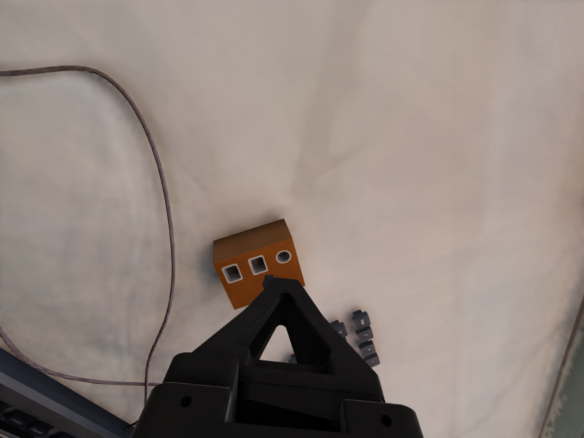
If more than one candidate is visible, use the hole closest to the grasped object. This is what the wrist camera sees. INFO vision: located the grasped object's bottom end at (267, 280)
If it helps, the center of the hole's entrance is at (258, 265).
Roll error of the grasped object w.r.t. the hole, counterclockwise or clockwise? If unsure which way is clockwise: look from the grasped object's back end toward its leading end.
Clockwise

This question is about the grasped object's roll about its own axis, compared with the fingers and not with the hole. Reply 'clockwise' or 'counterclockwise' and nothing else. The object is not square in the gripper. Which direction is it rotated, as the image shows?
clockwise

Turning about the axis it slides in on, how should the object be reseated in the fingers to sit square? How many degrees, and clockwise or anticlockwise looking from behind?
12 degrees anticlockwise

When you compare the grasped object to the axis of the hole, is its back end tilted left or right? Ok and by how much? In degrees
Can't tell exactly from this view: somewhere between 0° and 31° right. A closer look or another angle would help.

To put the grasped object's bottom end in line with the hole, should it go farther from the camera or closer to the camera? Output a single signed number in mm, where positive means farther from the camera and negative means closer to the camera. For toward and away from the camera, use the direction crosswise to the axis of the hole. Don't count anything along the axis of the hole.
2.4

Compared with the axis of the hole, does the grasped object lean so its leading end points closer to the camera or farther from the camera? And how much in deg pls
Hard to tell from this view: probably between 22° closer and 9° farther. A closer look or another angle would help.

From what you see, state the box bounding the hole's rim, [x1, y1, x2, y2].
[249, 256, 266, 273]

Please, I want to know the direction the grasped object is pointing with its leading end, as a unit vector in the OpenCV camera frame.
[-0.45, -0.48, 0.76]

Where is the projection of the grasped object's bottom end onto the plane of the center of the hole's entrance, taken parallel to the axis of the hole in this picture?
(263, 261)

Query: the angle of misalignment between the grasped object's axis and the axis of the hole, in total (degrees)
15°
